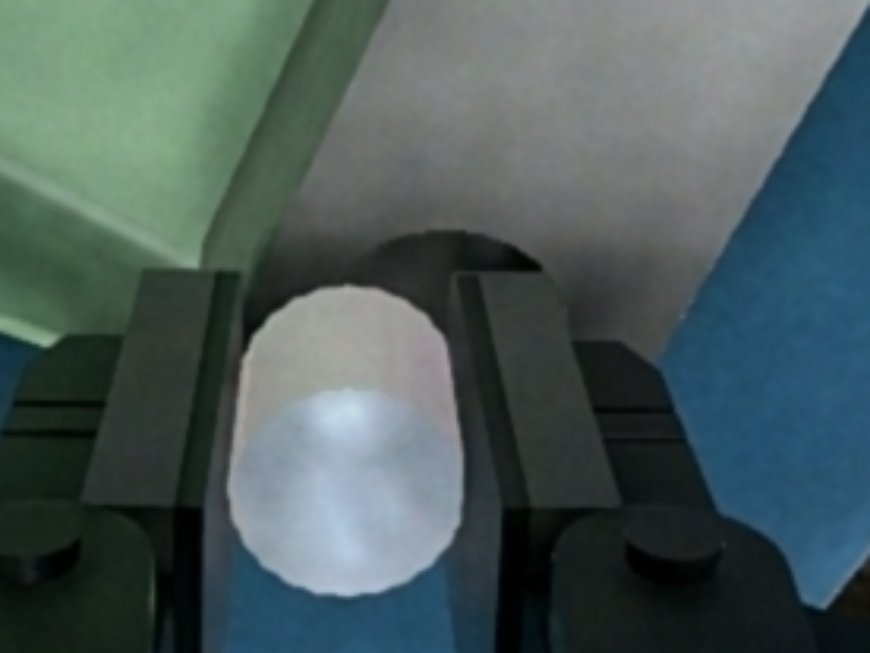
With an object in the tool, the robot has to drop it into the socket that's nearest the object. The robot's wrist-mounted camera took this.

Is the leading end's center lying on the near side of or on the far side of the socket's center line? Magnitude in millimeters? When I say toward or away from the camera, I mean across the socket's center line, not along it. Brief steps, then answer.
Leading end at (348, 383), socket at (441, 338)
Gap along the axis ≈ 5.6 mm
Pushed straight in, it lands at (348, 339)
Its miss has a component of 4.0 px to the near side
Scale that way ≈ 10.88 px/mm
Offset = 4.0 / 10.88 = 0.4 mm
=> near side, 0.4 mm

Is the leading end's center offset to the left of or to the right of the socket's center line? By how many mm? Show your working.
Leading end at (348, 383), socket at (441, 338)
Gap along the axis ≈ 5.6 mm
Pushed straight in, it lands at (348, 339)
Its miss has a component of 93.4 px left
Scale that way ≈ 13.25 px/mm
Offset = 93.4 / 13.25 = 7.0 mm
=> left, 7.0 mm

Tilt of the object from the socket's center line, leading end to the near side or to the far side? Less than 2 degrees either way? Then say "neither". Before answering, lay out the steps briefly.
If it were straight, the object would be seen about 37° from end-on
It's seen about 26° from end-on
Its rear end leans 37 - 26 = 11° to the near side, so its leading end points to the far side
=> far side

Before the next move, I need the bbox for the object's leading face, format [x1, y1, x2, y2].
[239, 283, 457, 480]

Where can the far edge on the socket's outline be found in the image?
(444, 441)

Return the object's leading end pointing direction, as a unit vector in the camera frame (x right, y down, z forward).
[-0.06, -0.31, 0.95]

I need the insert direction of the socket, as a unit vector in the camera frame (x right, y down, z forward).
[-0.06, -0.47, 0.88]

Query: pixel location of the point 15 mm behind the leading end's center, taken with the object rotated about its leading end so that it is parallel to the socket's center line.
(349, 520)

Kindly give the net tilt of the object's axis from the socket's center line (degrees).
10 degrees
